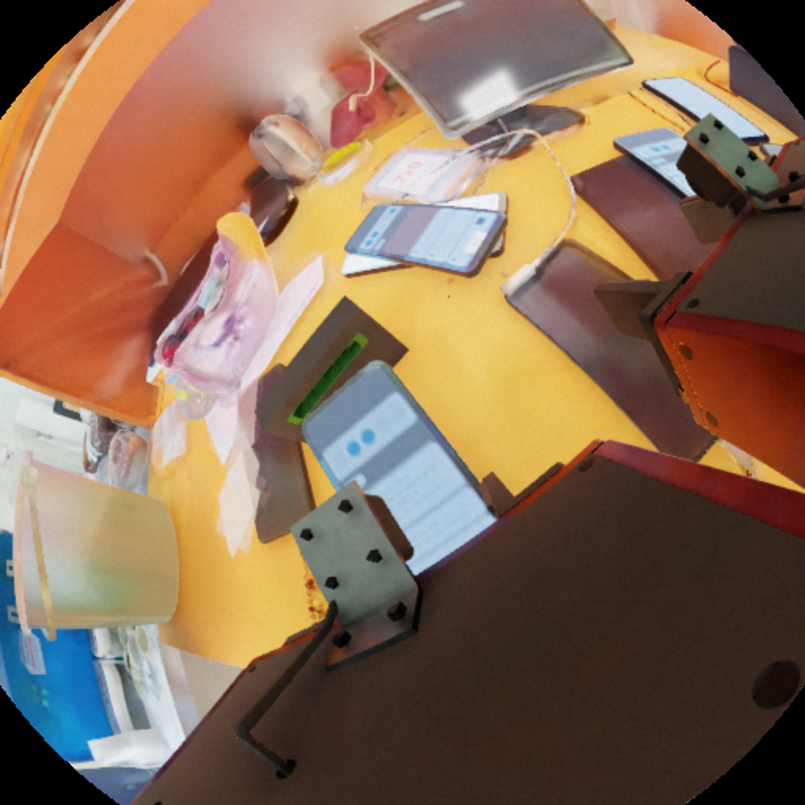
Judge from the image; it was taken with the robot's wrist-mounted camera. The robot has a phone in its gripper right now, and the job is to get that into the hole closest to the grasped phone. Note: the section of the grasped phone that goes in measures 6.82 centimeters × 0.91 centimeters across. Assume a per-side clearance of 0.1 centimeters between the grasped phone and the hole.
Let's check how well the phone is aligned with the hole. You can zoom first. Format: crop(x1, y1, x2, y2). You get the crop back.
crop(110, 230, 540, 660)
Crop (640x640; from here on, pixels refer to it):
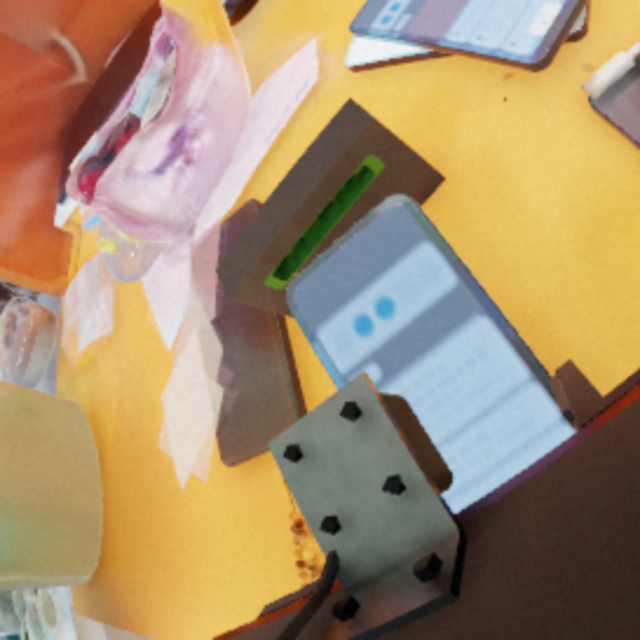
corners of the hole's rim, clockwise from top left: (362, 163), (377, 173), (286, 281), (270, 275)
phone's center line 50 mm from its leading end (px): (408, 339)
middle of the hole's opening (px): (322, 225)
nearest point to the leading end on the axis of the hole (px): (351, 265)
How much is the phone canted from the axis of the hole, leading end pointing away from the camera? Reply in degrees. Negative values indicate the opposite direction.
-14
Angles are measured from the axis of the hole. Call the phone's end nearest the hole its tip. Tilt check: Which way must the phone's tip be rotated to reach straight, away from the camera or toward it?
The tip must be rotated 14° away from the camera.
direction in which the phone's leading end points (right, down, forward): [-0.56, -0.75, 0.35]
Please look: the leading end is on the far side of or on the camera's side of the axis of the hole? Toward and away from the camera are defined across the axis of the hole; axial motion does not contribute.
camera's side
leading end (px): (341, 240)
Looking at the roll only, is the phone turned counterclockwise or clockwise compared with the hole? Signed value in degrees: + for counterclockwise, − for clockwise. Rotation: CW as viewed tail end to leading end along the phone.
-6
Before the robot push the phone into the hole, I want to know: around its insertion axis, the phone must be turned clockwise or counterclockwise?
Counterclockwise
